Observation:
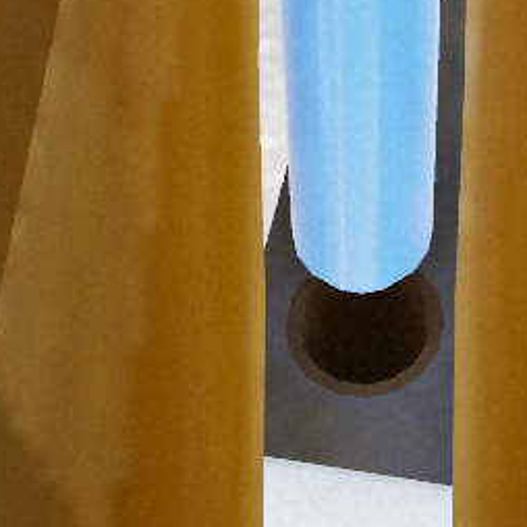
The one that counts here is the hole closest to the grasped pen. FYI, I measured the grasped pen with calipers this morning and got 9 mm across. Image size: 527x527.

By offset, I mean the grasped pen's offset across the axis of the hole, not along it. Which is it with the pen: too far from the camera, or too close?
Too close to the camera, 4.0 mm.
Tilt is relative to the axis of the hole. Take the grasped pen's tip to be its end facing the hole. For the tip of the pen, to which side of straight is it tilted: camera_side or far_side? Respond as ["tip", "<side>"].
["tip", "camera_side"]
